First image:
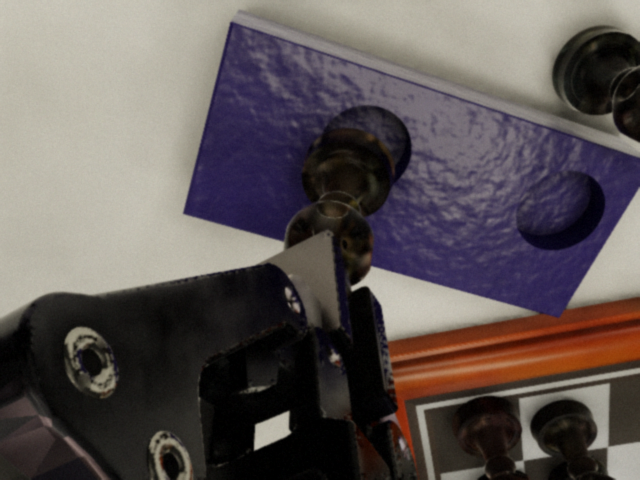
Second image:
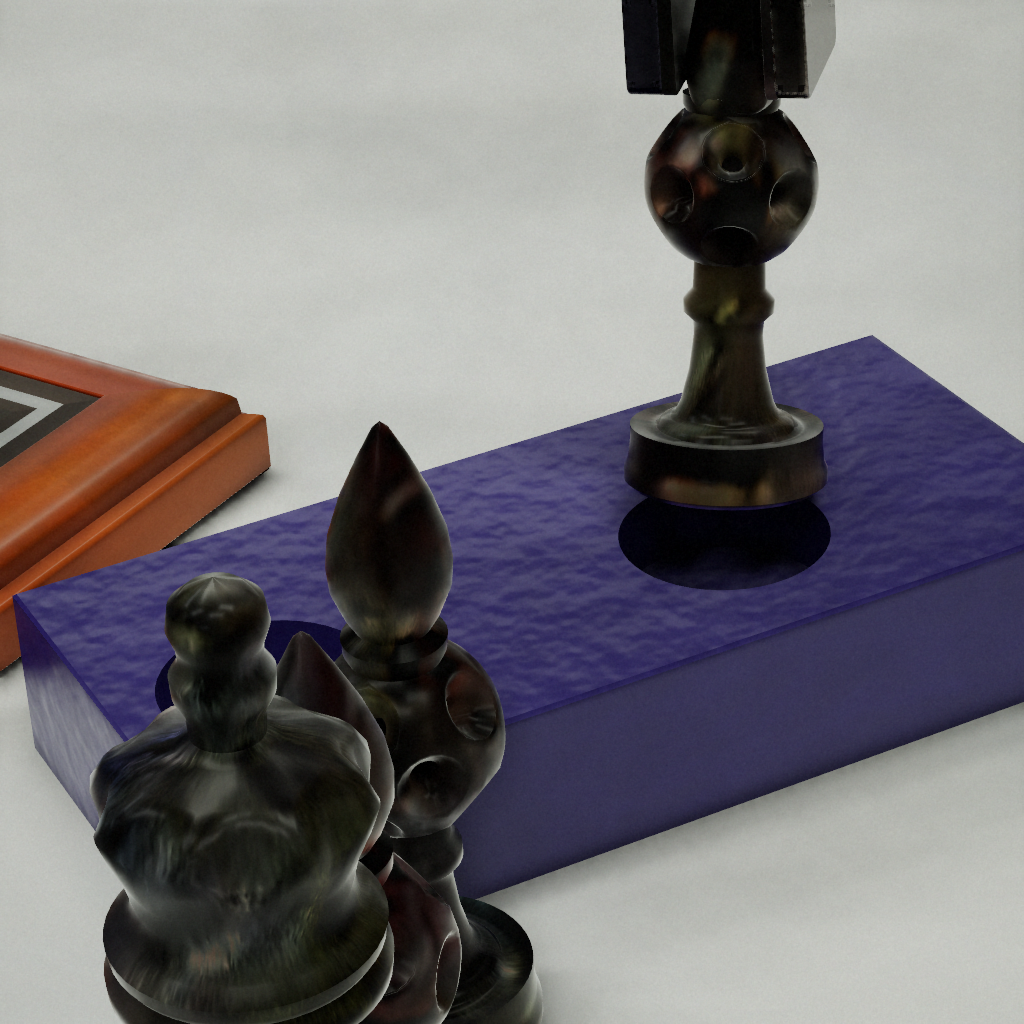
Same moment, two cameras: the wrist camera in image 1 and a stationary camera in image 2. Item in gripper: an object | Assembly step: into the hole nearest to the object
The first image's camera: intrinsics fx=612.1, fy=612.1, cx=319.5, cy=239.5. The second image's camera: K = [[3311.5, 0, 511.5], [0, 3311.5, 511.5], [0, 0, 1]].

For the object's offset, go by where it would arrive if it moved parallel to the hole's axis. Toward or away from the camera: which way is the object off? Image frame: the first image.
Away from the camera
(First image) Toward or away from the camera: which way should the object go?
Toward the camera
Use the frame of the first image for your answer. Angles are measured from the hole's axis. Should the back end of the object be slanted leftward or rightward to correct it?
It should be slanted rightward.
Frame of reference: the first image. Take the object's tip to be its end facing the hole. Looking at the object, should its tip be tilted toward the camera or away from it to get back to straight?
away
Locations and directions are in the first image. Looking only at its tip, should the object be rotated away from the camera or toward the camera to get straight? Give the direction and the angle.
Away from the camera, 4°
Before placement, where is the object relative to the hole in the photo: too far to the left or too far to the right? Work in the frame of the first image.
It's too far to the left.
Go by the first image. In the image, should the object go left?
No
